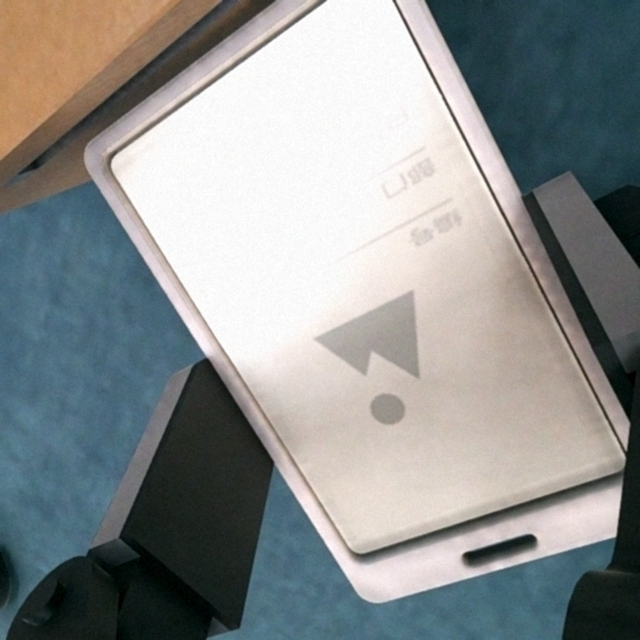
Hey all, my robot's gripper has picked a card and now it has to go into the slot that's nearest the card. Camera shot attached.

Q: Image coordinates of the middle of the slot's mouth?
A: (138, 79)
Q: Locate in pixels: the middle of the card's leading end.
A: (215, 50)
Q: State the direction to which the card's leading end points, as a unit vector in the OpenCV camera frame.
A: [-0.50, -0.85, -0.18]
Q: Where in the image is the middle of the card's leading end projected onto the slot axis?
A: (147, 93)
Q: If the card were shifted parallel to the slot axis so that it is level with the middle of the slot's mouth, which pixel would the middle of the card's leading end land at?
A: (206, 35)
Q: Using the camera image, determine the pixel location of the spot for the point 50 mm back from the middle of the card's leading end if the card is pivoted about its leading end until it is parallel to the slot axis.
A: (385, 337)
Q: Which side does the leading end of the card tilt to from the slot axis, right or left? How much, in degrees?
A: right, 1°
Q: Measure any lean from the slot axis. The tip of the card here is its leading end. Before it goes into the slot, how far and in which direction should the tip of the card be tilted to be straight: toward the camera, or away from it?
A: 3° toward the camera
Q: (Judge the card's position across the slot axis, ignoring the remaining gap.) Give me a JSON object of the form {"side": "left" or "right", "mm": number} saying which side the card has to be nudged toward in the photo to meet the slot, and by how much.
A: {"side": "left", "mm": 11.6}
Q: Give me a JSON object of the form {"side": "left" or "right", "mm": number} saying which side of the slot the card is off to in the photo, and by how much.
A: {"side": "right", "mm": 11.6}
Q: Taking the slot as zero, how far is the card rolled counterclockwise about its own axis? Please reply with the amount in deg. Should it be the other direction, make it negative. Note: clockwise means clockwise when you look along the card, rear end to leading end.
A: -8
